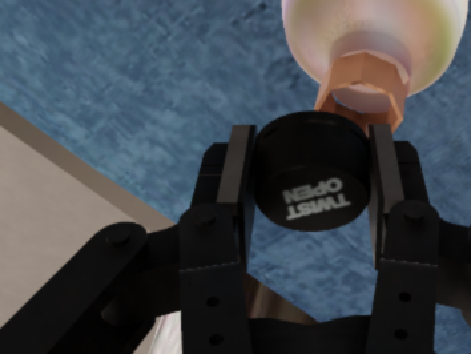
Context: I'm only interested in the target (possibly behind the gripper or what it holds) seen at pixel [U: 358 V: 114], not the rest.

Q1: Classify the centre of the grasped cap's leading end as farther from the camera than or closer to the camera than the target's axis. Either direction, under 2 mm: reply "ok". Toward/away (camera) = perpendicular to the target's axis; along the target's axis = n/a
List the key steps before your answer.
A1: Leading end at (311, 149), target at (358, 114)
Gap along the axis ≈ 19.1 mm
Pushed straight on, it lands at (322, 104)
Its miss has a component of 2.4 px closer to the camera
Scale that way ≈ 2.42 px/mm
Offset = 2.4 / 2.42 = 1.0 mm
So: ok
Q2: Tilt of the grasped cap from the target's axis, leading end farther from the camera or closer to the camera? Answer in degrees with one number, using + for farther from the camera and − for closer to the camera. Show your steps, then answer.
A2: If it were straight, the grasped cap would be seen about 46° from end-on
It's seen about 51° from end-on
Its rear end leans 51 - 46 = 5° farther from the camera, so its leading end points closer to the camera
So: -5
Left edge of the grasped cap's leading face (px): (253, 146)
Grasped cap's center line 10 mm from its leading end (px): (311, 178)
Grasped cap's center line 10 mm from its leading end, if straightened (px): (305, 176)
